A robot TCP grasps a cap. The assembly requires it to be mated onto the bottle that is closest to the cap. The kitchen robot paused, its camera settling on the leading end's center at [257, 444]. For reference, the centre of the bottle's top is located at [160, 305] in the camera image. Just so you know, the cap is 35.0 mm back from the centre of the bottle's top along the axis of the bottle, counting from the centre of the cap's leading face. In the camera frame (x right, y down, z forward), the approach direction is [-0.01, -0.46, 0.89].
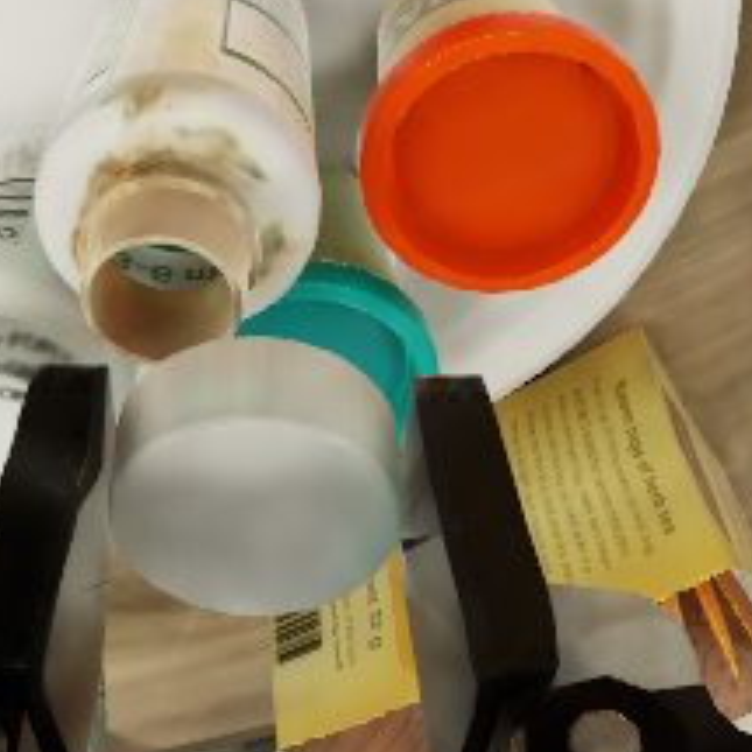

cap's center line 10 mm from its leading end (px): [254, 519]
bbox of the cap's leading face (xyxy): [117, 334, 397, 536]
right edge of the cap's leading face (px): [395, 456]
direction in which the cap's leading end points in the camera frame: [-0.02, -0.43, 0.90]
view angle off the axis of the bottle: 38°
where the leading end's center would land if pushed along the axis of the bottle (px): [265, 245]
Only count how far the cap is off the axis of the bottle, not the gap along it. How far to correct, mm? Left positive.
12.3 mm
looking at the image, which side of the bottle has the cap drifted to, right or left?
right
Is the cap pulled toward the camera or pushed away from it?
pulled
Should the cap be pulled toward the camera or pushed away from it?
pushed
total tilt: 1°
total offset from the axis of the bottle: 16.6 mm
